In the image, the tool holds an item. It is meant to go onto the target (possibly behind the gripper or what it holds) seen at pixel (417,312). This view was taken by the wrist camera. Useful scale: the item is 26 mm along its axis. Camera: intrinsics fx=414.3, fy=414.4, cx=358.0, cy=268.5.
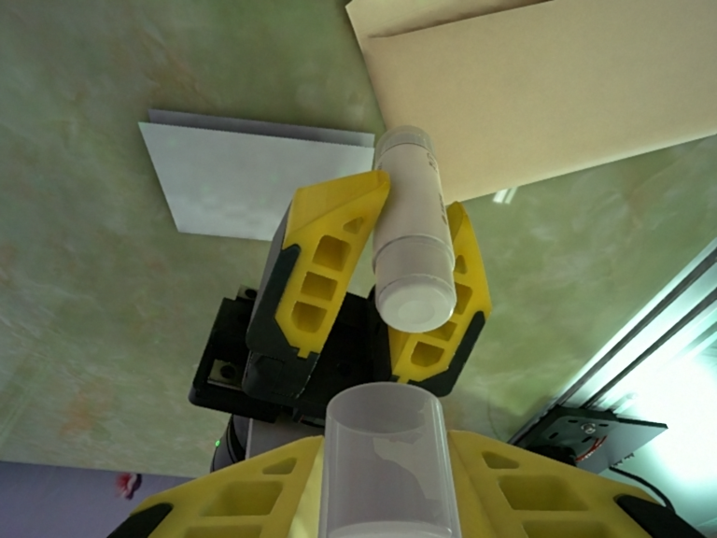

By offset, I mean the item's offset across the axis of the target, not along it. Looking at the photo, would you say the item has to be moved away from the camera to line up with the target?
Yes
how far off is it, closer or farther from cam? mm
closer, 1.7 mm
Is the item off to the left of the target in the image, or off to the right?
It's off to the left.
